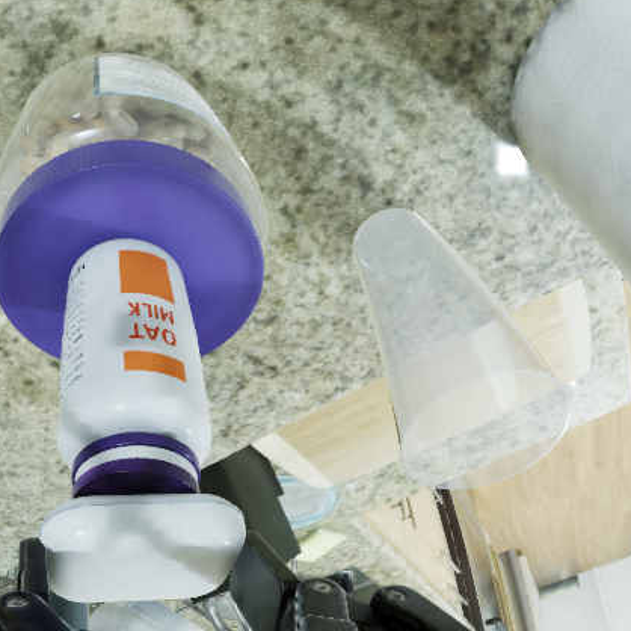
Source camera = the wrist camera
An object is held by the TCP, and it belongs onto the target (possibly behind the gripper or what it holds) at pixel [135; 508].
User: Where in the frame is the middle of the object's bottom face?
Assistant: (137, 525)

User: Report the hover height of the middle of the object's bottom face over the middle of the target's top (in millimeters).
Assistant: 3.0 mm

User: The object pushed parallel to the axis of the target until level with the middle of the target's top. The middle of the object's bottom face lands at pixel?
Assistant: (137, 516)

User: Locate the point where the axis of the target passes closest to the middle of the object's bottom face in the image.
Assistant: (136, 516)

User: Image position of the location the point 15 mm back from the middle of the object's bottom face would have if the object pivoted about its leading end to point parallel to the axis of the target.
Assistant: (138, 570)

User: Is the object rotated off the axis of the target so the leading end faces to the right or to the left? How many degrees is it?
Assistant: Left, 5 deg

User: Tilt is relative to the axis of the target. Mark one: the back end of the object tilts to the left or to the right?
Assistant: right

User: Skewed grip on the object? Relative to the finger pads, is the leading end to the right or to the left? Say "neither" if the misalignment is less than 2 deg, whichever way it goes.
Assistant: neither

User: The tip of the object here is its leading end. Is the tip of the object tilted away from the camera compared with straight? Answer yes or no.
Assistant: yes

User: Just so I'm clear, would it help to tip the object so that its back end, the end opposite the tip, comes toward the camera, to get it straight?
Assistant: No

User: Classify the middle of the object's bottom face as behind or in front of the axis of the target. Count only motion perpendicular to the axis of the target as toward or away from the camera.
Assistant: Behind

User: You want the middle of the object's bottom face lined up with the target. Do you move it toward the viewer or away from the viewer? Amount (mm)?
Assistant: Toward, 5.1 mm
